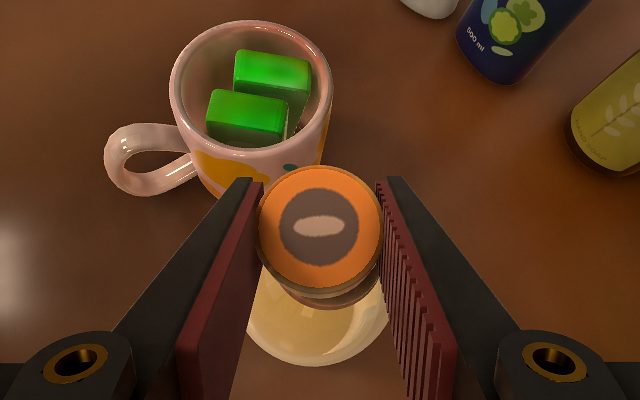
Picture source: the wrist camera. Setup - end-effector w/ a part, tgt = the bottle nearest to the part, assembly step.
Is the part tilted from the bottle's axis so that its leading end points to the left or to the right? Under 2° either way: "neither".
Right

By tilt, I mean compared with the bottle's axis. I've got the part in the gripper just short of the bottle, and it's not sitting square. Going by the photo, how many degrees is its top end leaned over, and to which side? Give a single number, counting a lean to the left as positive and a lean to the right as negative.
6°

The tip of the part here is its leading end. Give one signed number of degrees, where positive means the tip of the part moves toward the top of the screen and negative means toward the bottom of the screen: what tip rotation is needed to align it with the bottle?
-4

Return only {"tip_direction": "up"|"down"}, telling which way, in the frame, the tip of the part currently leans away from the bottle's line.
{"tip_direction": "up"}

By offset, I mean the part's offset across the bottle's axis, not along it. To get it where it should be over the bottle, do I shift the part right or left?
right

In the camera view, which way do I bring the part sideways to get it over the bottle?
To the right
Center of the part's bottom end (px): [319, 236]
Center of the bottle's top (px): [329, 248]
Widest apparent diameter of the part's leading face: 121 px
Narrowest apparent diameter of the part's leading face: 118 px
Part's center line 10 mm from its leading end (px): [319, 229]
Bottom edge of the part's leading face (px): [319, 298]
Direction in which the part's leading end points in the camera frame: [0.01, 0.27, 0.96]
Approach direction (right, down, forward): [-0.09, 0.33, 0.94]

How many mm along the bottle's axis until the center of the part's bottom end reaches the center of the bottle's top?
Unclear from nearly end-on: roughly 1 to 15 mm. A look from the side would settle it.
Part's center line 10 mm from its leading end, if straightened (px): [323, 226]
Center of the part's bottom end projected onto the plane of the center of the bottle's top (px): [315, 247]
